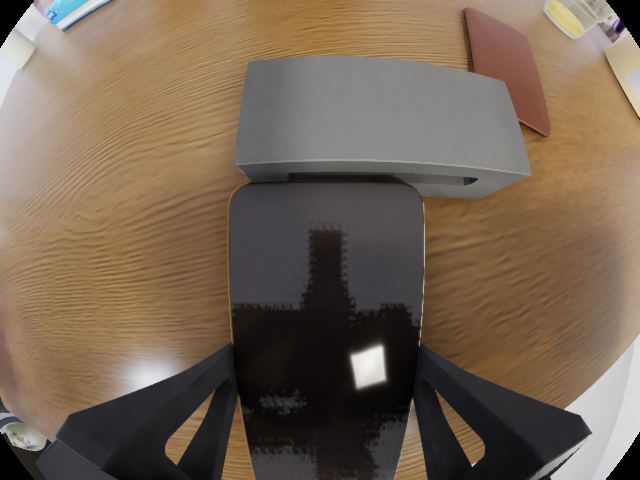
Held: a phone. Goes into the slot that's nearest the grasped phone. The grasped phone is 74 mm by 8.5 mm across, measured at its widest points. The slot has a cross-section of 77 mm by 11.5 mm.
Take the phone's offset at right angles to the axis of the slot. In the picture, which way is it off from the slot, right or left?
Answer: left

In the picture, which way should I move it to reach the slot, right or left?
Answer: right

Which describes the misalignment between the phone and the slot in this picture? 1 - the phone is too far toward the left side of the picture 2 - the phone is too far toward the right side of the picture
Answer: 1

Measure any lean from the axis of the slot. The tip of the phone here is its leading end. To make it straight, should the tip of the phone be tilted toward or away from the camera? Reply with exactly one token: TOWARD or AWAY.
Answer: AWAY

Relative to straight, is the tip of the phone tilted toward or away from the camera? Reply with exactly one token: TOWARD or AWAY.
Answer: TOWARD
